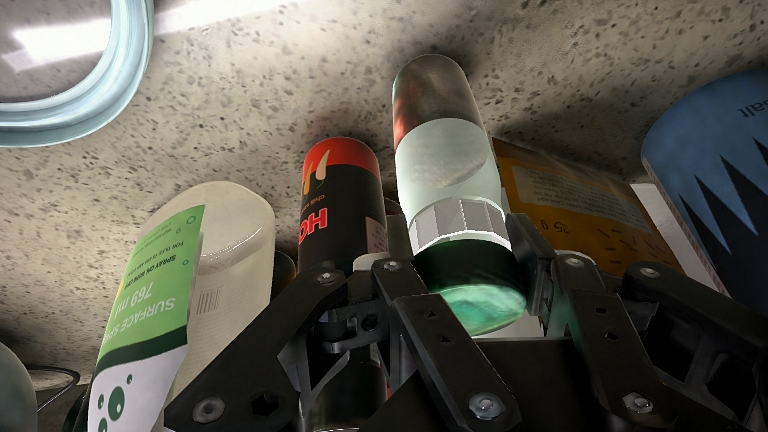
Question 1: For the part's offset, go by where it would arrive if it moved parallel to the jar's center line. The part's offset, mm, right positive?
-2 mm
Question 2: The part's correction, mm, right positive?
2 mm
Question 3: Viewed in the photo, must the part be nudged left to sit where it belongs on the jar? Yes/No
No
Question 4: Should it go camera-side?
Yes.
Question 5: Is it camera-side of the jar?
No.
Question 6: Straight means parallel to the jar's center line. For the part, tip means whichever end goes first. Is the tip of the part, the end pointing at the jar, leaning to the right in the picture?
Yes
